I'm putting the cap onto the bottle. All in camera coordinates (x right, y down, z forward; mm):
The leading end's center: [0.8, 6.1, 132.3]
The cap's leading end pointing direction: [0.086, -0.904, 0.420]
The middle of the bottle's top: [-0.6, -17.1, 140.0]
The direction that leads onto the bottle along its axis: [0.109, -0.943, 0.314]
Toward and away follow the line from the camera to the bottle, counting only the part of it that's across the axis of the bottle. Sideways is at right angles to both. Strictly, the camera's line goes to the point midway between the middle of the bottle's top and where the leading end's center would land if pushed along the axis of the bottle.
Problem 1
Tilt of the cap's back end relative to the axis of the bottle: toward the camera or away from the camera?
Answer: Toward

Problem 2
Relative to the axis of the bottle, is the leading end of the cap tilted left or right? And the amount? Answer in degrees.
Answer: 1° left

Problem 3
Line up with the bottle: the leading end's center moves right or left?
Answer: Left
